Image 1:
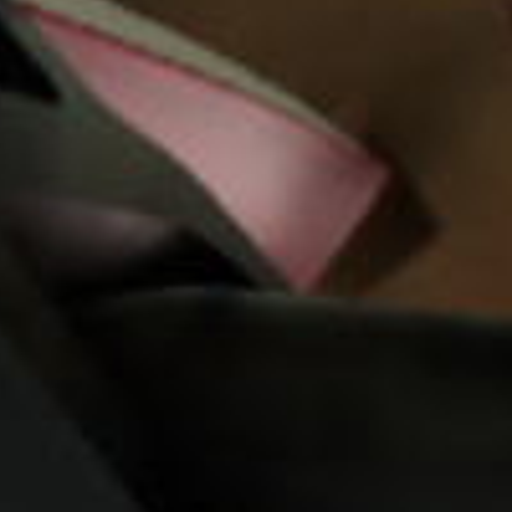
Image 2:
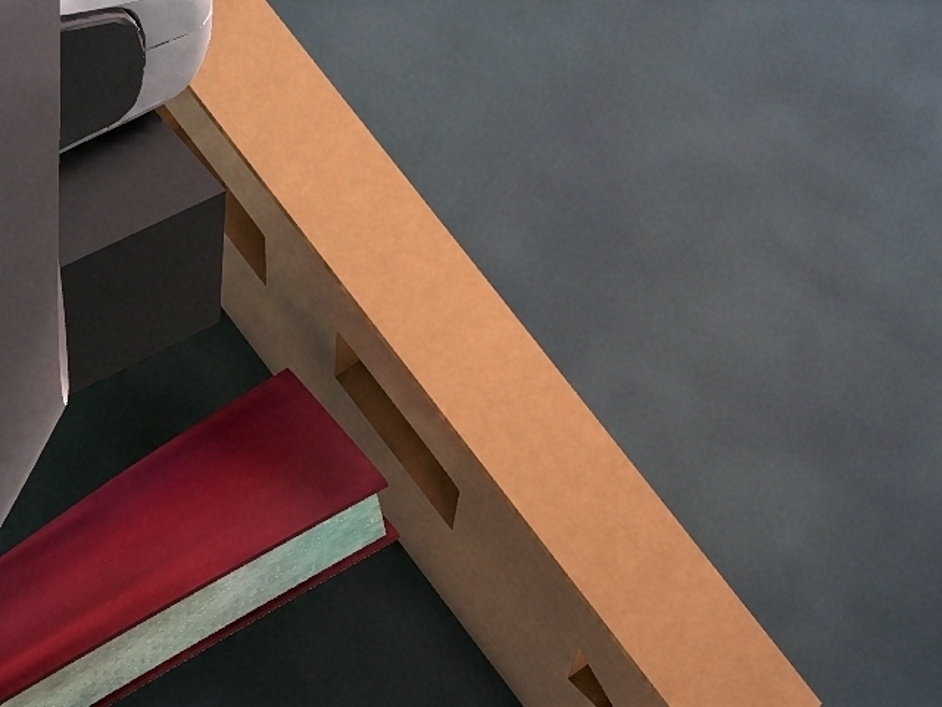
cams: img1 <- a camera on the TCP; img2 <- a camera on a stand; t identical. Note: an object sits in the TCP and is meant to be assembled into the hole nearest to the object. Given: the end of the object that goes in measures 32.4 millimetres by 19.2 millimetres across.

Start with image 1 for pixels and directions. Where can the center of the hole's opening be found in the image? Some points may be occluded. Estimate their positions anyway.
(292, 246)
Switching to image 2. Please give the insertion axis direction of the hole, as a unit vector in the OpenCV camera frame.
[0.80, -0.54, 0.27]
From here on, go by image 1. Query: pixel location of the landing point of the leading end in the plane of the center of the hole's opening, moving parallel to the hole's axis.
(308, 252)
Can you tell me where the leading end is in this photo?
(270, 235)
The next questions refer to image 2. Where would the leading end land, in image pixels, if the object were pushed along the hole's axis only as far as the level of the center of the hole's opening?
(390, 420)
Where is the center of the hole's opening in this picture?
(395, 431)
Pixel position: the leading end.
(344, 451)
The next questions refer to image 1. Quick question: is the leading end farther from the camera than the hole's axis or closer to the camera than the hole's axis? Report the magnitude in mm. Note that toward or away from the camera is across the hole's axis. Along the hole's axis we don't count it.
Closer, 2.7 mm
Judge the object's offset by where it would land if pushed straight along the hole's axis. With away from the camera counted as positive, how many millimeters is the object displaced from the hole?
-2.7 mm
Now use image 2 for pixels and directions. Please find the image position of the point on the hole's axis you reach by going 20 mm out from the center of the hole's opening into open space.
(305, 491)
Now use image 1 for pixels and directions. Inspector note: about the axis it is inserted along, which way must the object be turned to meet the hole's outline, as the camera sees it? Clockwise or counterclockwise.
clockwise
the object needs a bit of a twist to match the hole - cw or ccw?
cw
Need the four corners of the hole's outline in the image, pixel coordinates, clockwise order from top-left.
(155, 258), (356, 95), (442, 232), (227, 397)
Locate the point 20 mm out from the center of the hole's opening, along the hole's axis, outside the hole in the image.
(215, 212)
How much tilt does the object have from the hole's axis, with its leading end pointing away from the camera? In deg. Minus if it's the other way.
+1.7
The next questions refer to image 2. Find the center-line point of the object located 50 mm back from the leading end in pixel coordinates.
(112, 602)
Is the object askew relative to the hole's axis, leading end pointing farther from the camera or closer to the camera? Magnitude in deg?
Farther, 1.5°
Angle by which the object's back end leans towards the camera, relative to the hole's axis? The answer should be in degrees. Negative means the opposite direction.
+1.5
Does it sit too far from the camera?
No.
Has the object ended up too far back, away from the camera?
No
